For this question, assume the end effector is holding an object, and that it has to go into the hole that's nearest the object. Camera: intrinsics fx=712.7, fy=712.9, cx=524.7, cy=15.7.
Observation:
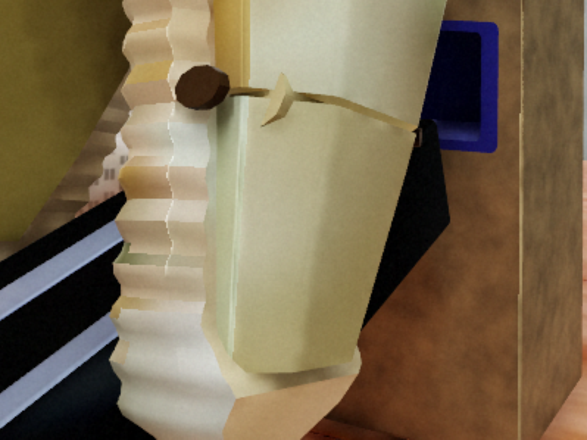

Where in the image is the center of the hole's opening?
(394, 82)
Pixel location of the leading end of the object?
(354, 163)
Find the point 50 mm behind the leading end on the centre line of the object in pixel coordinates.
(217, 276)
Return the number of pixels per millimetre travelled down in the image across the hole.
3.4
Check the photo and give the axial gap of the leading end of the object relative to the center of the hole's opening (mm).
19.0 mm
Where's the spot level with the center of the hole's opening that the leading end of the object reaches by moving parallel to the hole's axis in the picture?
(393, 152)
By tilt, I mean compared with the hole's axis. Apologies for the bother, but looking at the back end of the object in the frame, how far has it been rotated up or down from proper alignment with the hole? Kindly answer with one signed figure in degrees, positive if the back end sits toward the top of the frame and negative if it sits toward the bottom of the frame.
-17°
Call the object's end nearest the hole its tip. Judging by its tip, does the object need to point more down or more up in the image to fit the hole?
down
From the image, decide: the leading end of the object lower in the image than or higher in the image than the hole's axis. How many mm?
Lower, 19.7 mm
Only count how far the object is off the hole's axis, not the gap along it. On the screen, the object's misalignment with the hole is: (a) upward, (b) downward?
(b) downward
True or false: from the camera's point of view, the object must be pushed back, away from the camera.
False
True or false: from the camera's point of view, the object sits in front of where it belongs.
False
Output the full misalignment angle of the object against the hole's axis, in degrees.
18 degrees
